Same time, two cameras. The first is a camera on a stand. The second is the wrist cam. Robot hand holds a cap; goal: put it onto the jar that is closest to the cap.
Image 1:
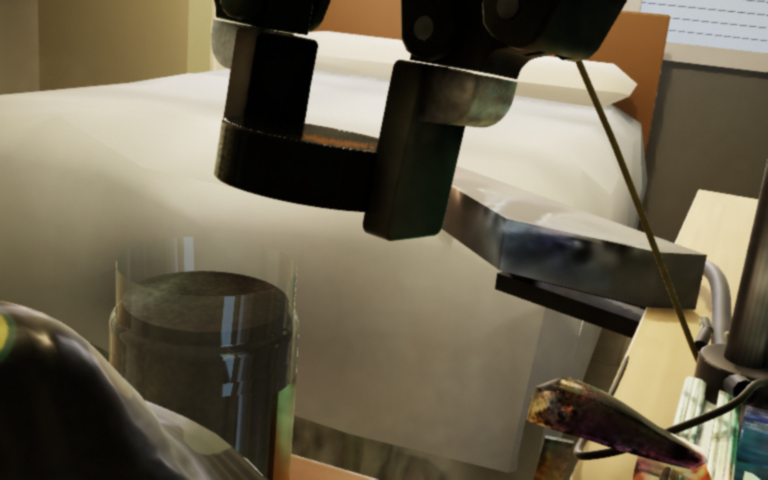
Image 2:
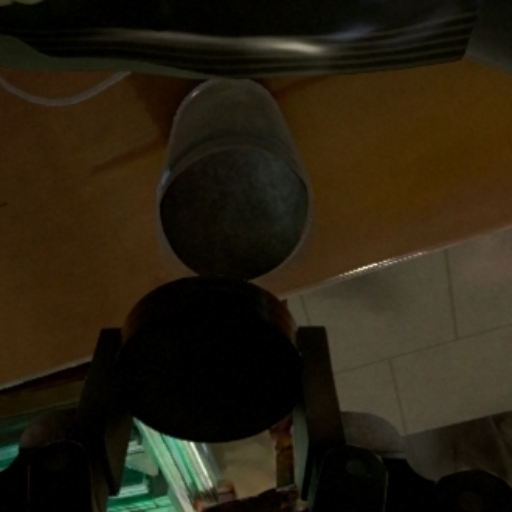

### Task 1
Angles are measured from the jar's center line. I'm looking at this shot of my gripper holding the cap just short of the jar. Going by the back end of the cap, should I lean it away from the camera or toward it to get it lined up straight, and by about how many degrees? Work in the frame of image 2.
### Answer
Toward the camera, 7°

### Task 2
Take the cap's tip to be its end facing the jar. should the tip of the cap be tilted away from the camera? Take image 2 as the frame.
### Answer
yes

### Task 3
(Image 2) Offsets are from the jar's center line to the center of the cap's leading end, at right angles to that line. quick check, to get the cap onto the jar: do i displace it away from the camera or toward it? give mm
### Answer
toward the camera, 23.8 mm

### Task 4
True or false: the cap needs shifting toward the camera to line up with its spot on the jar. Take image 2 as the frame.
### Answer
True
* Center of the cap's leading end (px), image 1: (310, 189)
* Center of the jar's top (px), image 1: (207, 298)
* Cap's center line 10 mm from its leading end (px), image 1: (317, 146)
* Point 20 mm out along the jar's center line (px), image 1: (210, 213)
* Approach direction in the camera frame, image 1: [-0.09, 0.95, 0.30]
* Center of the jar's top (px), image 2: (233, 219)
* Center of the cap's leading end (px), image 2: (209, 348)
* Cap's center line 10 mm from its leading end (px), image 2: (208, 376)
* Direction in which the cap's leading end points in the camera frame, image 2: [0.05, -0.70, 0.71]
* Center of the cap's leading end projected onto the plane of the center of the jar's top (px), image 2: (209, 300)
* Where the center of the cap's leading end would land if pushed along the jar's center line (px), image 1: (303, 285)
